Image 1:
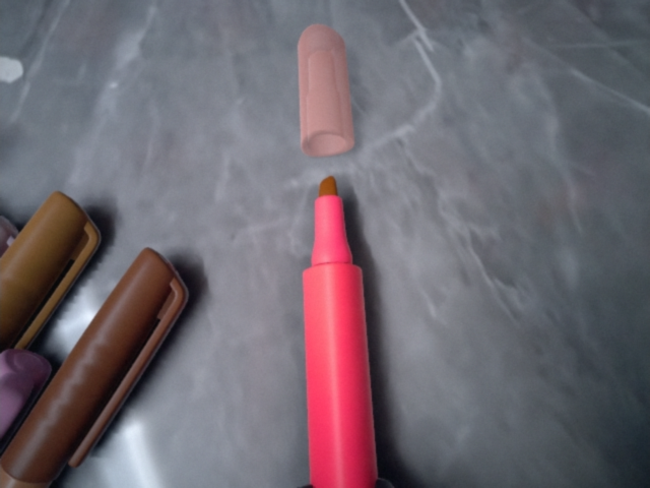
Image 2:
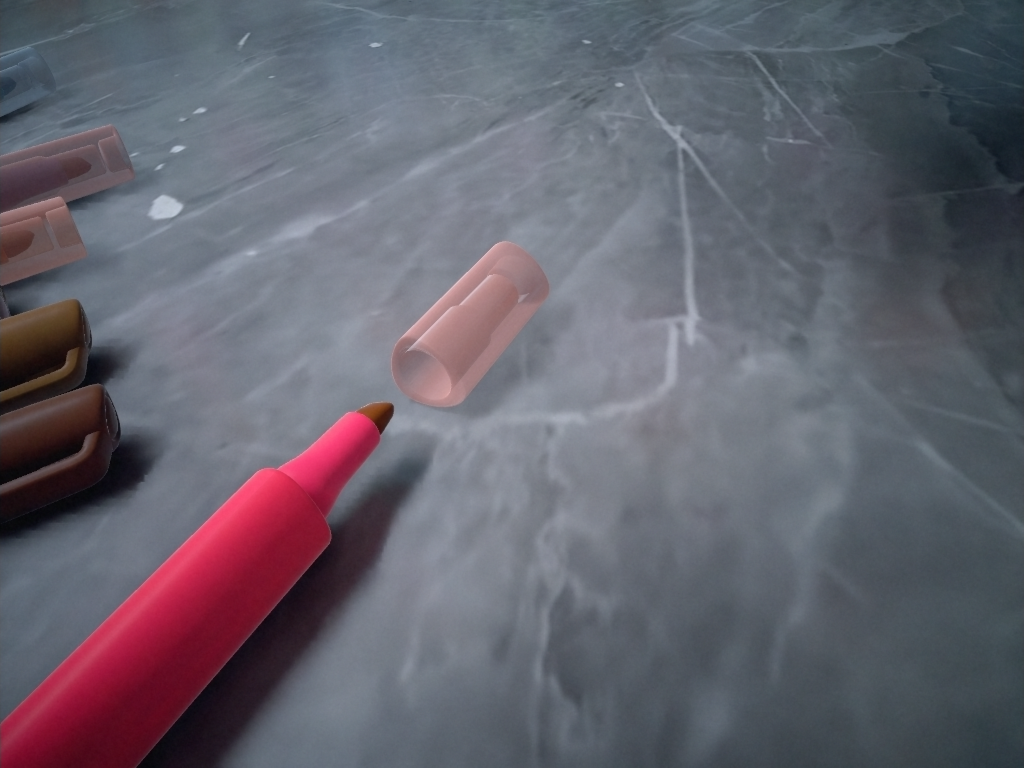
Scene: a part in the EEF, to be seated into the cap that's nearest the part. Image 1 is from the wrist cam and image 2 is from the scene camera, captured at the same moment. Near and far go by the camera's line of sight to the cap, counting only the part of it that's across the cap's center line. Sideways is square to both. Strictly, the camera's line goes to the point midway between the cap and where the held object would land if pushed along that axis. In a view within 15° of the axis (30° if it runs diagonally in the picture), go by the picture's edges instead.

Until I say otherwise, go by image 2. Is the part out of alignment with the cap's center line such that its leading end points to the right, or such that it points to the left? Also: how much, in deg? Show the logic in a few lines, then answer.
Leading end at (389, 403)
50 mm back along its center line: (179, 627)
If it were straight, that would be at (181, 629)
The difference has a component of 3.6 px to the left
At about 7.55 px/mm, that's 3.6 / 7.55 = 0.5 mm
Its rear end leans asin(0.5 / 50) = 1° that way, so its leading end points to the right
Final answer: 1 degree right
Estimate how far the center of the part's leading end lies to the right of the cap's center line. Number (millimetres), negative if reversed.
-1.3
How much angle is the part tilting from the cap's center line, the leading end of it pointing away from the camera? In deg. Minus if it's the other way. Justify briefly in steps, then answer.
Leading end at (389, 403)
50 mm back along its center line: (179, 627)
If it were straight, that would be at (181, 629)
The difference has a component of 0.6 px nearer to the camera
At about 2.52 px/mm, that's 0.6 / 2.52 = 0.2 mm
Its rear end leans asin(0.2 / 50) = 0° that way
Final answer: 0
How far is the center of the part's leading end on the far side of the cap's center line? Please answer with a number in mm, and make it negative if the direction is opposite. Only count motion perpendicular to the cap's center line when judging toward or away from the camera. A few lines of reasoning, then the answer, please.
Image 2: leading end at (389, 403), cap at (424, 375)
Image 1: leading end at (328, 175), cap at (326, 144)
Let g be the gap along the axis, d the offset away from image 2's camera, and s the offset to the right in image 2
s ≈ -1.3 mm
In image 2 it looks 7.4 mm out along the axis: 0.79 g + 0.62 d = 7.4
In image 1 it looks 0.1 mm across the axis (right is positive): -0.63 d + 0.78 s = 0.1
Solving: g = 10.8 mm, d = -1.8 mm
Final answer: -1.8
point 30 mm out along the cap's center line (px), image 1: (332, 245)
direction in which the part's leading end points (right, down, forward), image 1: [-0.05, -0.96, 0.27]
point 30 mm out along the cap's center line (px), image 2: (323, 487)
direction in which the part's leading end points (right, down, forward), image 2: [0.47, -0.58, 0.66]
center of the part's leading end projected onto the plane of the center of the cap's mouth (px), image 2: (423, 366)
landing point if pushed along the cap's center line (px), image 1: (326, 140)
